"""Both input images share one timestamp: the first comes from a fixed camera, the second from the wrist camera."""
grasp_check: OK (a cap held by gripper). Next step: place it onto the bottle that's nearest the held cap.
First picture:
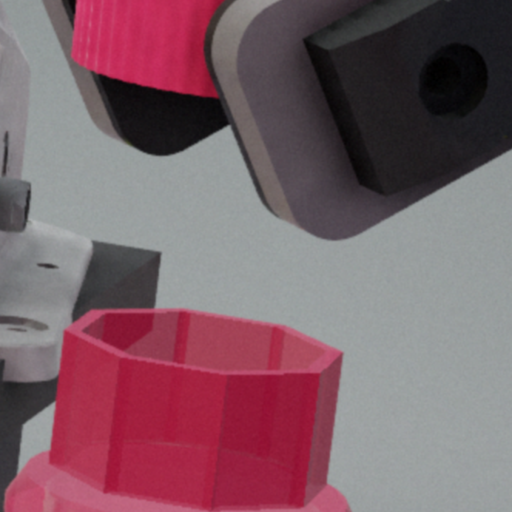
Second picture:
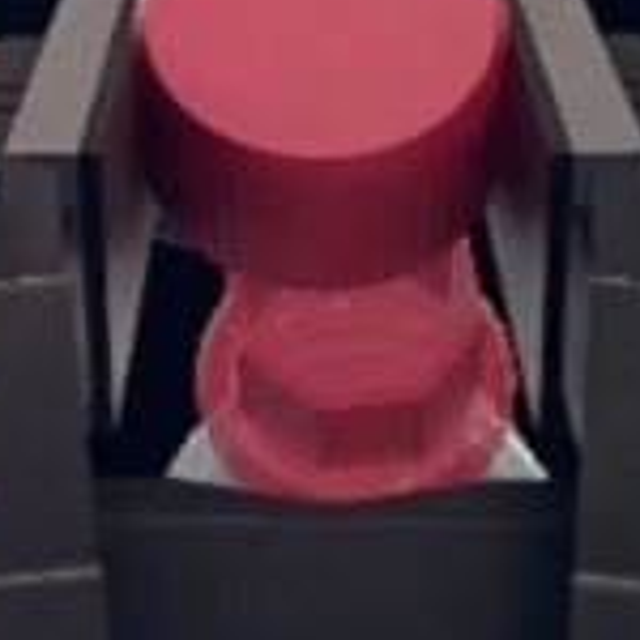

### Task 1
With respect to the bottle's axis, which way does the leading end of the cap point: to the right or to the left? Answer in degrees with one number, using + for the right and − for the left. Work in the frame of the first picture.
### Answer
+1

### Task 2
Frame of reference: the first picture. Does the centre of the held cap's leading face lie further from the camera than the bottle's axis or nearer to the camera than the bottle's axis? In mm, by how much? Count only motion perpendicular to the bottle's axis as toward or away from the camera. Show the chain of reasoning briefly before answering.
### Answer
The first picture: leading end at (244, 72), bottle at (204, 340)
The second picture: leading end at (320, 136), bottle at (352, 292)
Let g be the gap along the axis, d the offset away from the first picture's camera, and s the offset to the right in the first picture
s ≈ 0.7 mm
In the first picture it looks 23.6 mm out along the axis: 0.98 g + 0.22 d = 23.6
In the second picture it looks -2.5 mm across the axis (right is positive): 0.9 d - 0.44 s = -2.5
Solving: g = 24.6 mm, d = -2.4 mm
Answer: 2.4 mm nearer

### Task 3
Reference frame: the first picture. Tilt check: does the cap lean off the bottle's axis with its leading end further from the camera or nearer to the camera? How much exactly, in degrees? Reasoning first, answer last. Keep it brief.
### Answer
If it were straight, the cap would be seen about 80° from end-on
It's seen about 81° from end-on
Its back end leans 81 - 80 = 1° further from the camera, so its leading end points nearer to the camera
Answer: 1 deg nearer
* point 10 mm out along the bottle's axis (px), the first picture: (217, 230)
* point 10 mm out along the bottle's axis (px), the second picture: (351, 235)
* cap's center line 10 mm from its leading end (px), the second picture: (320, 62)
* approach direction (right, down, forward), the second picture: [0.07, 0.64, 0.77]
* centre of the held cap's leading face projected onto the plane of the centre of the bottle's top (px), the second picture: (326, 288)
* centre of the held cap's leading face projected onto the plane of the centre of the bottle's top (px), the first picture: (210, 347)

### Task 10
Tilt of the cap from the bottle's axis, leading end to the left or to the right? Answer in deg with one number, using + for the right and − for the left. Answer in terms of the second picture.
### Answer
-1
